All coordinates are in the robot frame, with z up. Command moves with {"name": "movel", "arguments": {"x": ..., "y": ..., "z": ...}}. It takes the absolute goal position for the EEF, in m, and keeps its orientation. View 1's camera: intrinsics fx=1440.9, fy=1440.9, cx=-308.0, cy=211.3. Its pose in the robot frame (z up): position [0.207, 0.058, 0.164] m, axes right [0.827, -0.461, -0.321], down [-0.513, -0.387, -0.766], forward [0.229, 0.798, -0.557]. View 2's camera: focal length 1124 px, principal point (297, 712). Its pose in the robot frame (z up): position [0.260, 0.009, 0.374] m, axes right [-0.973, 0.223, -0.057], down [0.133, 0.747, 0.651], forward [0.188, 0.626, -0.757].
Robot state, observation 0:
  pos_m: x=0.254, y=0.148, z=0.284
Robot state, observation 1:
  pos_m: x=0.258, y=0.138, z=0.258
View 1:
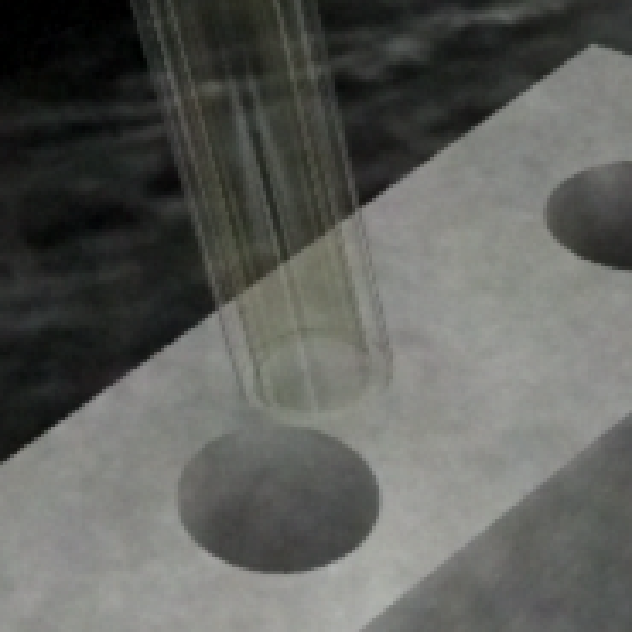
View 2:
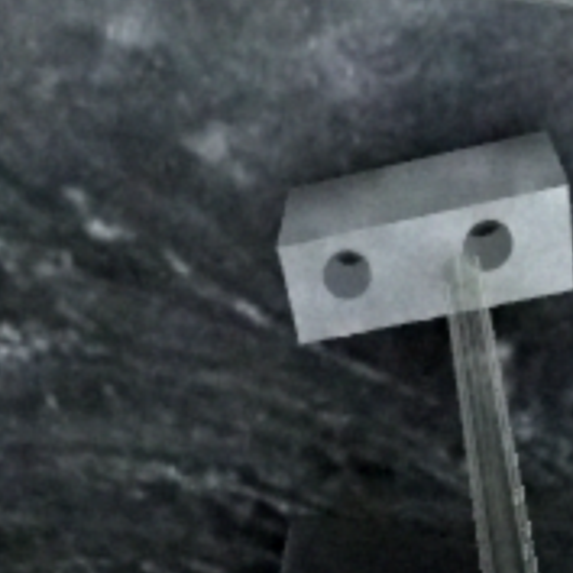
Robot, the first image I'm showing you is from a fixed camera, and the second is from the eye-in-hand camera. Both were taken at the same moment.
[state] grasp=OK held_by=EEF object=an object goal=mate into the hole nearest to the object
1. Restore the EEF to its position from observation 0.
{"name": "movel", "arguments": {"x": 0.254, "y": 0.148, "z": 0.284}}
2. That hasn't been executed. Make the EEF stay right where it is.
{"name": "movel", "arguments": {"x": 0.258, "y": 0.138, "z": 0.258}}
